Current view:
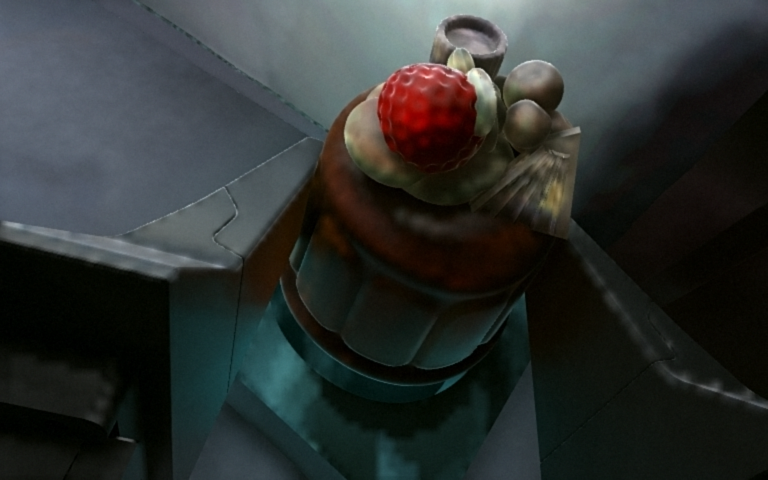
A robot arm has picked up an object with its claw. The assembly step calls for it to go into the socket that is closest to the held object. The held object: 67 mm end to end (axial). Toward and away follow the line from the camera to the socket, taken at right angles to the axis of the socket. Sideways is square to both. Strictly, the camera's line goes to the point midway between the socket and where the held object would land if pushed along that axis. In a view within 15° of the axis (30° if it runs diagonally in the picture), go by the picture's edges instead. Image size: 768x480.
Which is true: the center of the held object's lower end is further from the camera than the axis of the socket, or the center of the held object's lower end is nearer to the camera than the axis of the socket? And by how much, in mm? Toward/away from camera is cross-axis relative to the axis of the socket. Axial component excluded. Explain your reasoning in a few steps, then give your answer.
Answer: Lower end at [399, 272], socket at [387, 285]
Gap along the axis ≈ 8.0 mm
Pushed straight in, it lands at [390, 285]
Its miss has a component of 2.0 px further from the camera
Scale that way ≈ 2.97 px/mm
Offset = 2.0 / 2.97 = 0.7 mm
Answer: 0.7 mm further

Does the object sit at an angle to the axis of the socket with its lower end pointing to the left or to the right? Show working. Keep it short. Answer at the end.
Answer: Lower end at [399, 272]
50 mm back along its center line: [466, 141]
If it were straight, that would be at [482, 151]
The difference has a component of 18.2 px to the left
At about 5.2 px/mm, that's 18.2 / 5.2 = 3.5 mm
Its top leans asin(3.5 / 50) = 4° that way, so its lower end points to the right
Answer: Right
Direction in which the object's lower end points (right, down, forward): [-0.24, 0.55, 0.80]
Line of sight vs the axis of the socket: 32°
